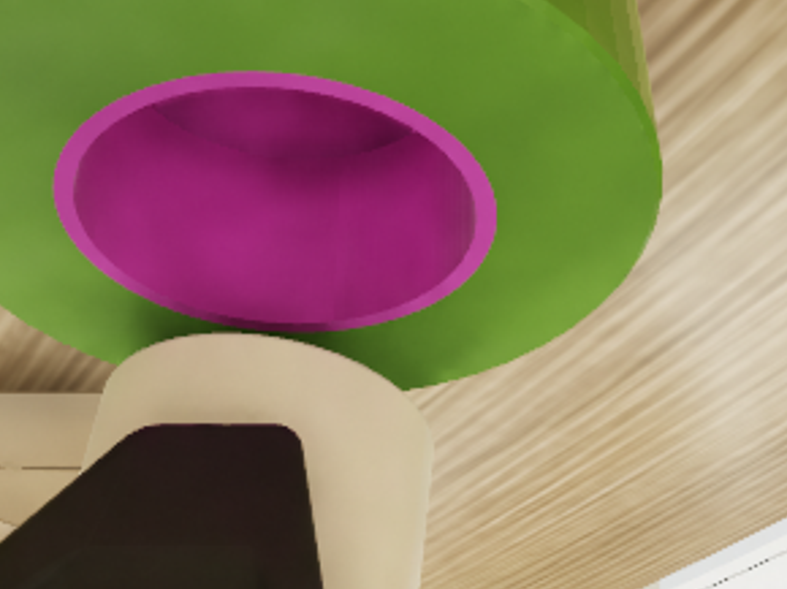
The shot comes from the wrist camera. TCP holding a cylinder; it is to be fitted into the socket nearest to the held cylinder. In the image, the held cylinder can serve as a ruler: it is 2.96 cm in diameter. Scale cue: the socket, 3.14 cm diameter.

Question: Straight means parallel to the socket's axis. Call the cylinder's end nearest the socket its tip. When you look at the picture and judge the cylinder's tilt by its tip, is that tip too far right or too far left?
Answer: The tip is too far right.
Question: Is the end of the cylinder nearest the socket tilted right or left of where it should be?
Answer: right
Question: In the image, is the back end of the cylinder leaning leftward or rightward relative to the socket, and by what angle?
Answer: Leftward, 4.8°
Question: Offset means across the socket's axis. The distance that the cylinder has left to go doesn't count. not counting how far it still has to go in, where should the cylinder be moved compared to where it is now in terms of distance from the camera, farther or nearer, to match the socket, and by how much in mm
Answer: nearer, 21 mm
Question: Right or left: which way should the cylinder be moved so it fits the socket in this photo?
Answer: left
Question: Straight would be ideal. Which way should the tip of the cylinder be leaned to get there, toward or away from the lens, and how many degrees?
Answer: Toward the lens, 6.0°
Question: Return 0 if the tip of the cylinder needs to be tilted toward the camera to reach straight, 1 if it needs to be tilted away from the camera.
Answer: 0
